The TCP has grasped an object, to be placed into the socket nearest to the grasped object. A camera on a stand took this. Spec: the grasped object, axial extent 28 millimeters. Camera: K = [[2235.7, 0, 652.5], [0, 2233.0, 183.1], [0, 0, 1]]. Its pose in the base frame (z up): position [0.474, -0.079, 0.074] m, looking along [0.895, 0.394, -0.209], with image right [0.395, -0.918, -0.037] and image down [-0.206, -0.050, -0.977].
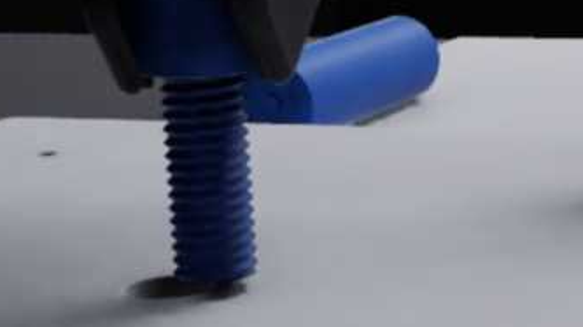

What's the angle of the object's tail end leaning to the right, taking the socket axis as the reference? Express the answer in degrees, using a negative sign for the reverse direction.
1
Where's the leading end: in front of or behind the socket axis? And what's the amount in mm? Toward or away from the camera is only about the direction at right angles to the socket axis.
3 mm in front
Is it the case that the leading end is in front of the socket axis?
yes
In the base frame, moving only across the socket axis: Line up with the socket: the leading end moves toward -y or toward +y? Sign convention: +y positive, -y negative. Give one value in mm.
5
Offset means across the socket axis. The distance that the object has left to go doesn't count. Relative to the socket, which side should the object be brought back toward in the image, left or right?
Left
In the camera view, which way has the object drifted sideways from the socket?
To the right
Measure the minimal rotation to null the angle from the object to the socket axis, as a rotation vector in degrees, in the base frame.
[0, -1, 0]
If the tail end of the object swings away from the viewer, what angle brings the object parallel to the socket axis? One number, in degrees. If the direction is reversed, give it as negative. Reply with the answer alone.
-1
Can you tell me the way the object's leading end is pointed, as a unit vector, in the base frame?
[-0.01, 0.00, -1.00]
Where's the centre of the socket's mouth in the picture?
(169,285)
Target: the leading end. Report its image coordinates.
(216,273)
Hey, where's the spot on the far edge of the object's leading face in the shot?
(214,264)
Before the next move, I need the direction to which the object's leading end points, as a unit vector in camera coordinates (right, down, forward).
[0.03, 0.98, 0.20]
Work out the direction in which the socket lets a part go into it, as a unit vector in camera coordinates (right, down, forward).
[0.04, 0.98, 0.21]
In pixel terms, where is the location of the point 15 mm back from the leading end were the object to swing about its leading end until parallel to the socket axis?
(204,123)
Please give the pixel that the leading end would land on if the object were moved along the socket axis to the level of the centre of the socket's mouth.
(217,288)
